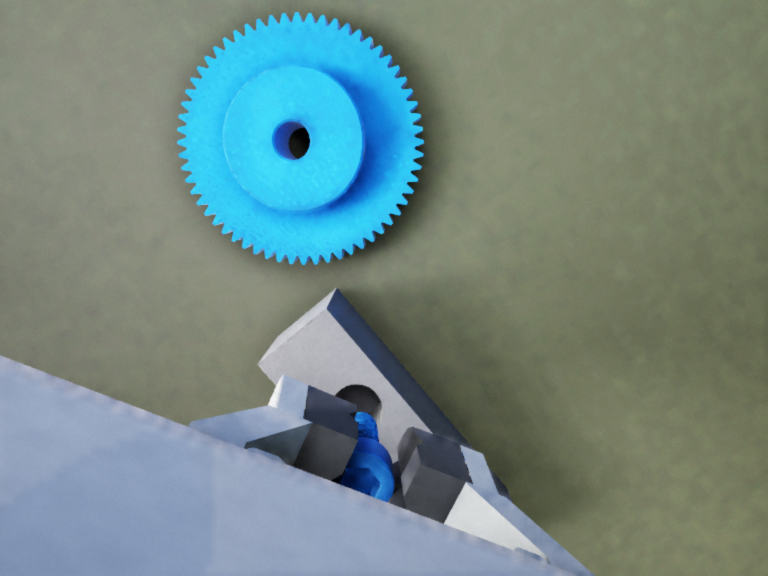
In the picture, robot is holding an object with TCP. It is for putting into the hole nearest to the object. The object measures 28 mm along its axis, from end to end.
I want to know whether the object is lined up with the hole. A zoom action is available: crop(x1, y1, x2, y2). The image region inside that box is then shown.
crop(240, 330, 430, 520)
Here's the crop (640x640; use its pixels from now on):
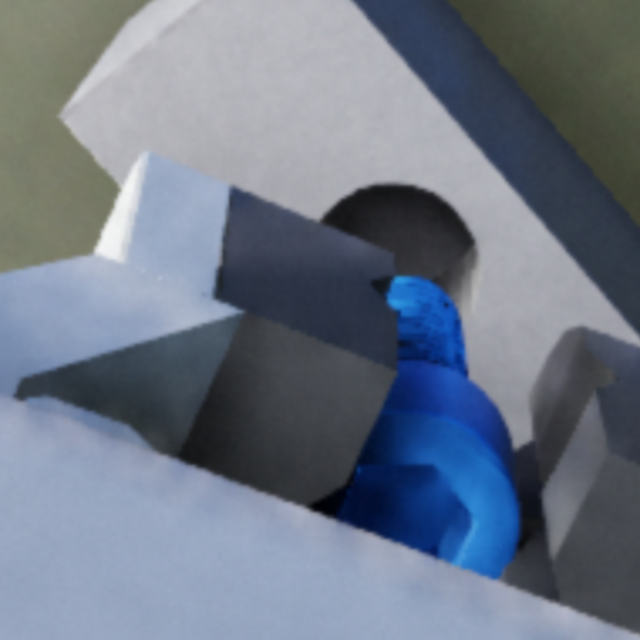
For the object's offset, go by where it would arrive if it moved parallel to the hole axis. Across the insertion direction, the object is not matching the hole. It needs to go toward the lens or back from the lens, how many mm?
Back from the lens, 2.1 mm.
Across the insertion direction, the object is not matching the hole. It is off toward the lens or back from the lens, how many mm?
Toward the lens, 2.1 mm.
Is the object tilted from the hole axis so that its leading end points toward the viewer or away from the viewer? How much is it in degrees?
0°
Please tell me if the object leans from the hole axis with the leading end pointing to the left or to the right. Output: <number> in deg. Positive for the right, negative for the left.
-3
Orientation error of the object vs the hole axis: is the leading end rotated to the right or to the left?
Left
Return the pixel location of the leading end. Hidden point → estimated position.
(400, 332)
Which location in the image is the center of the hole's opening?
(393, 272)
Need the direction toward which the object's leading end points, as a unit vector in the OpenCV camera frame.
[-0.04, -0.17, 0.98]
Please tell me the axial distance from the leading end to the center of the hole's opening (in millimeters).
17.4 mm
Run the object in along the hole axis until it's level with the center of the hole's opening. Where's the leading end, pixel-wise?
(412, 246)
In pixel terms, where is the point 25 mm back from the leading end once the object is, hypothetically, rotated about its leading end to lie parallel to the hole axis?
(377, 495)
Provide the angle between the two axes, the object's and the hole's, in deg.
3°
